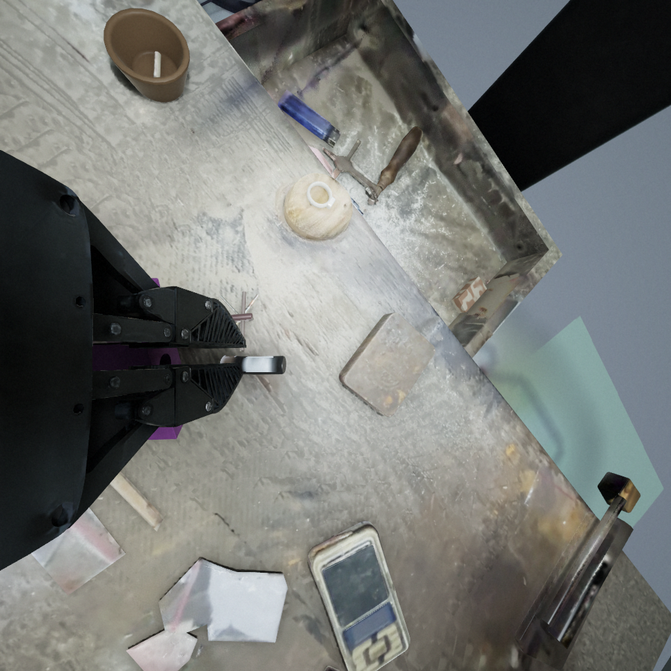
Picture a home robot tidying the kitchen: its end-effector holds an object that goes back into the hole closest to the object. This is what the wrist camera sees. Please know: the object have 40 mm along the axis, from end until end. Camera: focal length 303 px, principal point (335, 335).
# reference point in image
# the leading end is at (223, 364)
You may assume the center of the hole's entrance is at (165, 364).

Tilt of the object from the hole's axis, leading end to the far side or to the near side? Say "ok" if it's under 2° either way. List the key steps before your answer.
If it were straight, the object would be seen about 75° from end-on
It's seen about 60° from end-on
Its back end leans 75 - 60 = 15° to the near side, so its leading end points to the far side
=> Far side
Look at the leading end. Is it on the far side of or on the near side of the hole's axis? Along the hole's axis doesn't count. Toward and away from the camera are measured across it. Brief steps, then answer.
Leading end at (223, 364), hole at (165, 364)
Gap along the axis ≈ 32.3 mm
Pushed straight in, it lands at (170, 364)
Its miss has a component of 4.5 px to the far side
Scale that way ≈ 0.76 px/mm
Offset = 4.5 / 0.76 = 5.9 mm
=> Far side
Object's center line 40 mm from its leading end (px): (284, 364)
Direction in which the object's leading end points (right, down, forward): [-0.98, 0.01, 0.17]
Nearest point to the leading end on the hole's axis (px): (220, 364)
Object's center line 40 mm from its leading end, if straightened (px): (287, 363)
